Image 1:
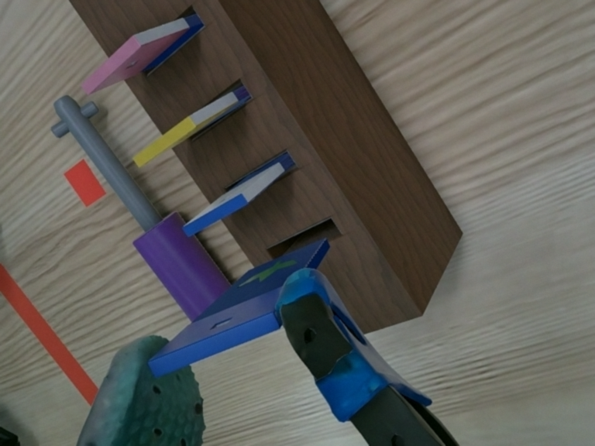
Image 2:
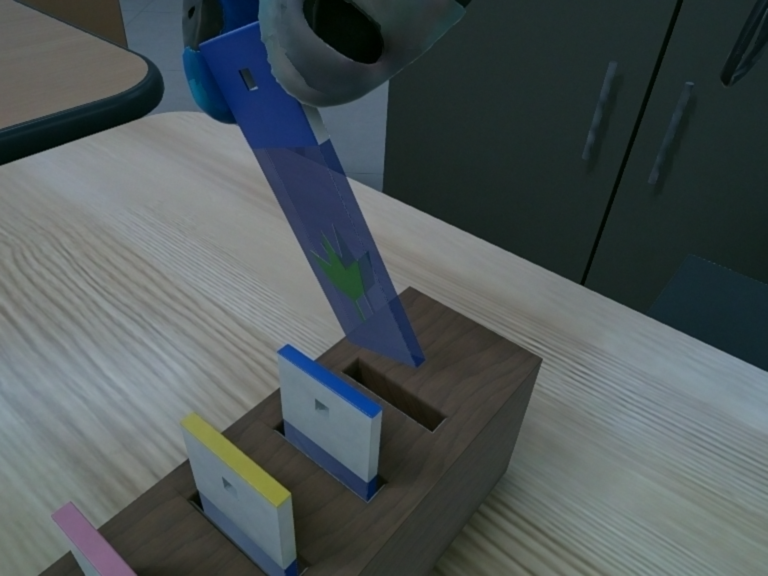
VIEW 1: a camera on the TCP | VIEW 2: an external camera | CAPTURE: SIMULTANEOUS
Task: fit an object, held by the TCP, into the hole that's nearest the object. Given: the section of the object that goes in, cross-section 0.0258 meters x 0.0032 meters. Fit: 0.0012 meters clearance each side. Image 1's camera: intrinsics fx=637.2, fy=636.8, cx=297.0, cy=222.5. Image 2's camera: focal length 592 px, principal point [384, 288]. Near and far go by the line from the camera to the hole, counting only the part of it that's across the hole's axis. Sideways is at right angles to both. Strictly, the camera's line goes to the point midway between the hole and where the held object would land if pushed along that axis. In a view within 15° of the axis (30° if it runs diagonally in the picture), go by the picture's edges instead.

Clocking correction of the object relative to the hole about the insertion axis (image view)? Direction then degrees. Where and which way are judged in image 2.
CCW 6 deg
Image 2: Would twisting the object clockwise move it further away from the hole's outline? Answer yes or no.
Yes
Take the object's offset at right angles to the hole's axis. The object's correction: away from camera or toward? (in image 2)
Toward the camera.
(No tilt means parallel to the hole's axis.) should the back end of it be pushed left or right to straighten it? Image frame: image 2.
right
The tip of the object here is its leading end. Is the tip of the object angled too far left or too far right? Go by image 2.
Too far right
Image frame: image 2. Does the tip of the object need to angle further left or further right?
Further left
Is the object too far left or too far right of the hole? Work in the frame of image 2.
left
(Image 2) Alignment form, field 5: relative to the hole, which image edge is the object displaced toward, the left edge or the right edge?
Left edge
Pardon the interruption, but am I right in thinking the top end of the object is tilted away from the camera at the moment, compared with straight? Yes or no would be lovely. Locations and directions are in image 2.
Yes
